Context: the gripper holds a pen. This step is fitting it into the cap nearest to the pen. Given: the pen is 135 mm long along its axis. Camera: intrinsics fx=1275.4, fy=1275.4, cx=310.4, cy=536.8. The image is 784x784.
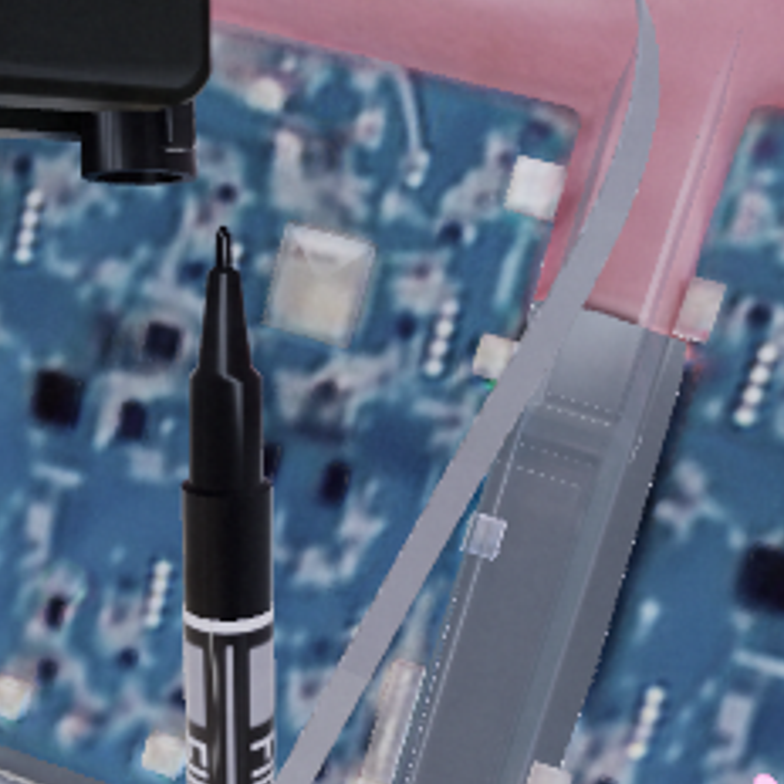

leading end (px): x=223, y=225
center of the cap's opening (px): x=139, y=176
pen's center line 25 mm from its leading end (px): x=226, y=470
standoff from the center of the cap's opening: 4.1 mm
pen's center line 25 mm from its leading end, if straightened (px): x=223, y=479
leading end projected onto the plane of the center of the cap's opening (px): x=223, y=182
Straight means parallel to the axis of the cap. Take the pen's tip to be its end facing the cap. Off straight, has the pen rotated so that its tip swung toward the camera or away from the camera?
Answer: Toward the camera
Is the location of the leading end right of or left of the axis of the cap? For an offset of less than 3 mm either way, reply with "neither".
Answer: right
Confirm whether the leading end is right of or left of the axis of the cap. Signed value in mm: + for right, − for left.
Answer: 8.0
